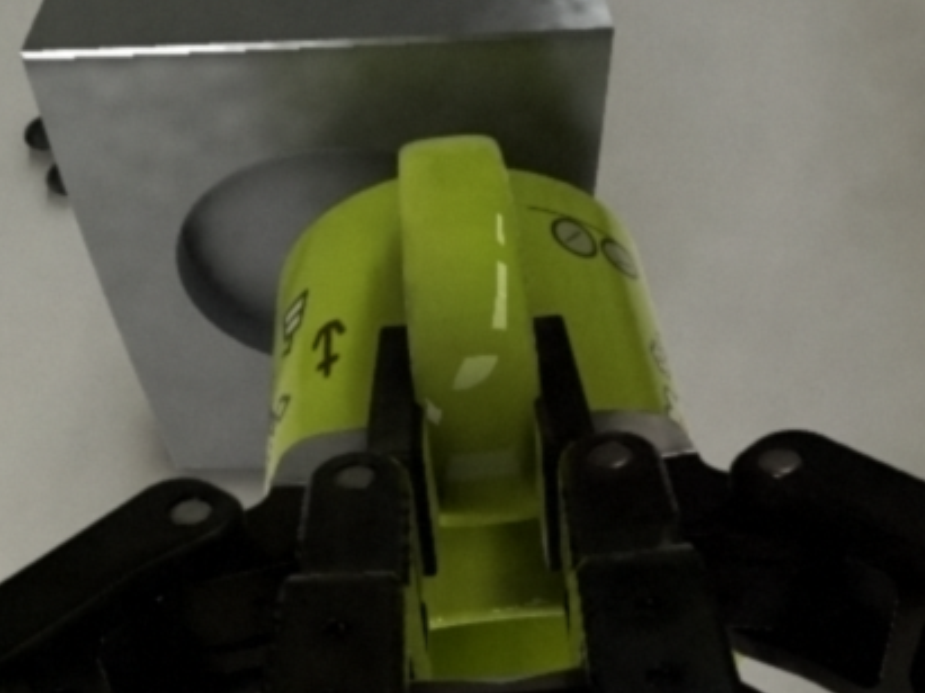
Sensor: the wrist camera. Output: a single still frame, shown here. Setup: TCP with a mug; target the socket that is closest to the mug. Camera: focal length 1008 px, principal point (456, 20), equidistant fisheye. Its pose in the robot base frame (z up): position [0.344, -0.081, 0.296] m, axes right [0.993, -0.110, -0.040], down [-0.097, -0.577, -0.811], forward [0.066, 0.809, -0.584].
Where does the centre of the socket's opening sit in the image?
(344, 271)
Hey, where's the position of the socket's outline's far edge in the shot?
(354, 367)
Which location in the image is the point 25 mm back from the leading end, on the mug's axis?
(469, 386)
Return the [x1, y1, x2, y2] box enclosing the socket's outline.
[176, 147, 513, 367]
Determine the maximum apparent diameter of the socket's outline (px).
338
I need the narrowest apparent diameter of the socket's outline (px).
219
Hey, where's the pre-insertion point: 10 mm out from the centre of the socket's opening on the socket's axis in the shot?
(344, 302)
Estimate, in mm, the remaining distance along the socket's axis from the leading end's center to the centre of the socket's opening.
19 mm
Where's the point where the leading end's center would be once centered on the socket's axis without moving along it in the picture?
(344, 331)
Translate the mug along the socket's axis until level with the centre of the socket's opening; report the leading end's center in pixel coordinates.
(454, 238)
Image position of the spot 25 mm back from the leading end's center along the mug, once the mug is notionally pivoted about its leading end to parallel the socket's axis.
(469, 388)
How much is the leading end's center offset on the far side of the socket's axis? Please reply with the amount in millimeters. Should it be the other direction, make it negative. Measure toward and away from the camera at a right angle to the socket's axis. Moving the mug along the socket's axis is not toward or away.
-11
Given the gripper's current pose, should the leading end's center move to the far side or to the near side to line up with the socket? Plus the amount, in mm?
11 mm to the far side
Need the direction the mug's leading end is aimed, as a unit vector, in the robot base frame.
[0.03, 1.00, -0.02]
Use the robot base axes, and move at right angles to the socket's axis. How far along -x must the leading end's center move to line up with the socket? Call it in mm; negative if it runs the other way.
28
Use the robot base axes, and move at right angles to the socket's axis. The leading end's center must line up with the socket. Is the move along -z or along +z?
-z
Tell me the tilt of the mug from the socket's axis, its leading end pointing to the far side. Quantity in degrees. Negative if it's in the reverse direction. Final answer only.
1
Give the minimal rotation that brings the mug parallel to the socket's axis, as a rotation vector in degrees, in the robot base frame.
[1, 0, 0]
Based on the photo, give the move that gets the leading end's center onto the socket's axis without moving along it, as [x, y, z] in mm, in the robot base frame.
[-27.9, 1.1, -9.5]
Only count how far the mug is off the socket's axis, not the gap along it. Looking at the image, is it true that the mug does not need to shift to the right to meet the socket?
Yes
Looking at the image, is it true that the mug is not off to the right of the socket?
No
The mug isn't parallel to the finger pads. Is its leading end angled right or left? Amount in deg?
2 deg left
